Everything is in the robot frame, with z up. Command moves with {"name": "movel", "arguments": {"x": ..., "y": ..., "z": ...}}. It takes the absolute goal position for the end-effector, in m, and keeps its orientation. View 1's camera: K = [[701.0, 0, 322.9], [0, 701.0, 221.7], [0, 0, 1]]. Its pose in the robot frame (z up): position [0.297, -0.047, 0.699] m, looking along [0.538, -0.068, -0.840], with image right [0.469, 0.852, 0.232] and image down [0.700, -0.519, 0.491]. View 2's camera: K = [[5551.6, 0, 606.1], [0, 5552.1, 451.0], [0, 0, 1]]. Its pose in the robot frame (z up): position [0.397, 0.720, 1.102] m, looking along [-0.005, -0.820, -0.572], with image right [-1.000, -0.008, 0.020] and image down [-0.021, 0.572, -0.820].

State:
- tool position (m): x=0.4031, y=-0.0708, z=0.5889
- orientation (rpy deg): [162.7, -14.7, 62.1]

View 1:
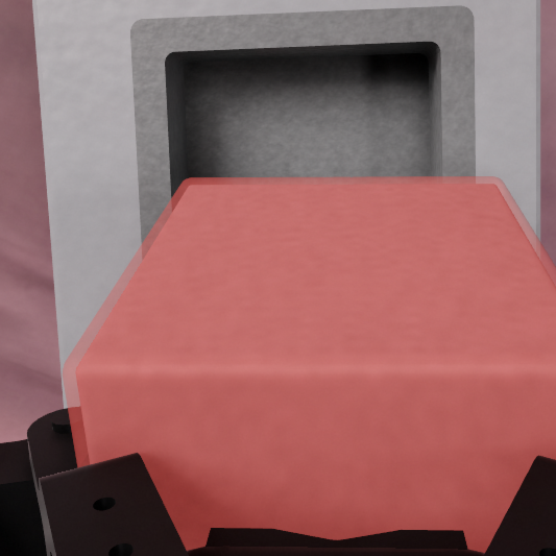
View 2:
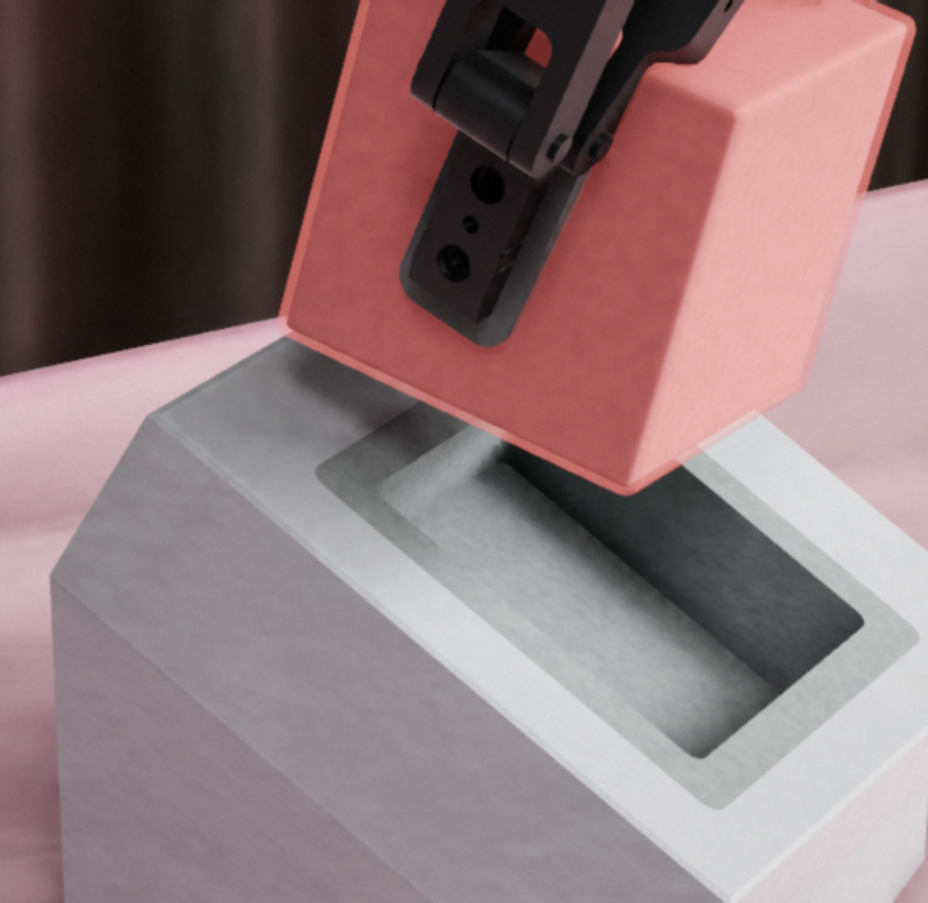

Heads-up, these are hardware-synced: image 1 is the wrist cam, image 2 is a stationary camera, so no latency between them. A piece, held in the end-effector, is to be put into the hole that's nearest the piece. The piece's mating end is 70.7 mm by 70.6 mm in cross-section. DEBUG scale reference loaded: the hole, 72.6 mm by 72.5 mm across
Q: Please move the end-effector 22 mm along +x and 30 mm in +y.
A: {"name": "movel", "arguments": {"x": 0.4251, "y": -0.0408, "z": 0.5889}}
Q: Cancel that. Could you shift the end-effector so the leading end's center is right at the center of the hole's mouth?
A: {"name": "movel", "arguments": {"x": 0.3882, "y": -0.0632, "z": 0.5537}}
